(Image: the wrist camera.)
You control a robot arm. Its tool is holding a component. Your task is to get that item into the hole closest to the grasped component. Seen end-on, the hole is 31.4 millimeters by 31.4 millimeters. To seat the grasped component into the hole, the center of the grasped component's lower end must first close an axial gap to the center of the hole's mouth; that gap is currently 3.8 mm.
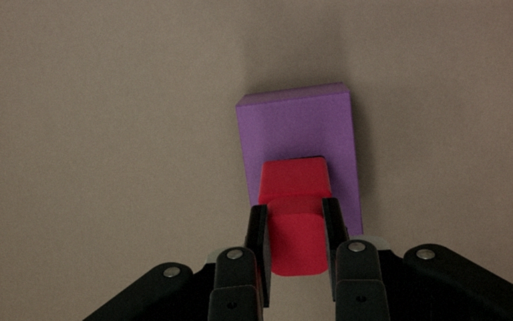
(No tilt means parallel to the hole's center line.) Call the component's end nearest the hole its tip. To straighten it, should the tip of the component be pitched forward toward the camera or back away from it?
The tip should be pitched back away from the camera.

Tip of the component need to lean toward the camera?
No

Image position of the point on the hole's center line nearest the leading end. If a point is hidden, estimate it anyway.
[297, 191]

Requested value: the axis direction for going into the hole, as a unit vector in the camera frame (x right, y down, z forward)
[0.09, -0.25, 0.96]

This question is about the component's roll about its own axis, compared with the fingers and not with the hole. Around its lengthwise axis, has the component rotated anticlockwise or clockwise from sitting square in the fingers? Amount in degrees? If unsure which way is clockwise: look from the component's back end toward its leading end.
0.1° clockwise

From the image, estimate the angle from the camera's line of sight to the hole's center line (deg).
18.1

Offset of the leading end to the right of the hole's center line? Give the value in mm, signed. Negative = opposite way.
-1

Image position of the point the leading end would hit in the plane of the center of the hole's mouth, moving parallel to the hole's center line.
[296, 185]

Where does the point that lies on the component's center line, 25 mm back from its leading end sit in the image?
[296, 211]

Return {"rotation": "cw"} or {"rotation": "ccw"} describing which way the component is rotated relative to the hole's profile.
{"rotation": "cw"}

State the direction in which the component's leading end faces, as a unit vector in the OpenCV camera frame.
[0.07, -0.35, 0.94]

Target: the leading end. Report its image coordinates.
[296, 188]

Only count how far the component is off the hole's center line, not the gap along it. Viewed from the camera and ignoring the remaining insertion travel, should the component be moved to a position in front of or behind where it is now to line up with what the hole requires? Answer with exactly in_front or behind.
behind

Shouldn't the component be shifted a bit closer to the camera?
No

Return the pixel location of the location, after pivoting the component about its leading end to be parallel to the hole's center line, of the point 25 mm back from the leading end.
[295, 206]
